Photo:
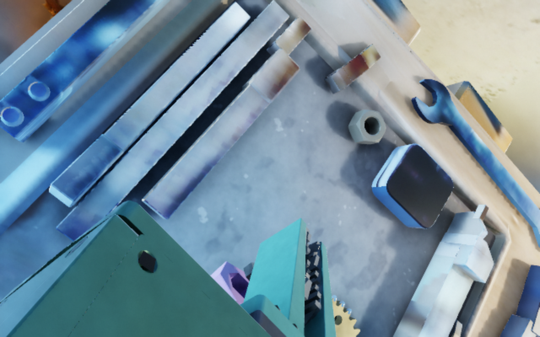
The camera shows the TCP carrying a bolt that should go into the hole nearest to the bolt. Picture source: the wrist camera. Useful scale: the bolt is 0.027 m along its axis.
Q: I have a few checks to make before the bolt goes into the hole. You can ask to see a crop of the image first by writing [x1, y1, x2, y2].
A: [200, 237, 300, 337]
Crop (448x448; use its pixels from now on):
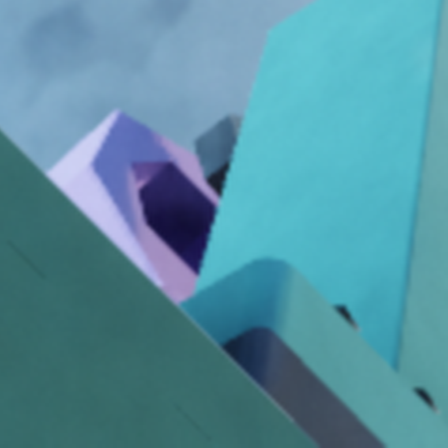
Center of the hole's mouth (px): [186, 218]
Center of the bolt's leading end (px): [226, 180]
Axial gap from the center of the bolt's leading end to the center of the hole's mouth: 5 mm
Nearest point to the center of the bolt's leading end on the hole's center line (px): [219, 189]
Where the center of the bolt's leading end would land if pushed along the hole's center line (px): [193, 209]

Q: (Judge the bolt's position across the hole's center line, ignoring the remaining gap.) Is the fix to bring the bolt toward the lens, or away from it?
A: Toward the lens, 3 mm.

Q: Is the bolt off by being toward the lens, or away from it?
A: Away from the lens, 3 mm.

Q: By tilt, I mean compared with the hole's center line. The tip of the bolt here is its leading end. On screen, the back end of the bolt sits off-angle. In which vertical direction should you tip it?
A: Up

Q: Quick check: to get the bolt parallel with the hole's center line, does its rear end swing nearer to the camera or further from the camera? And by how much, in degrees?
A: Nearer, 3 degrees
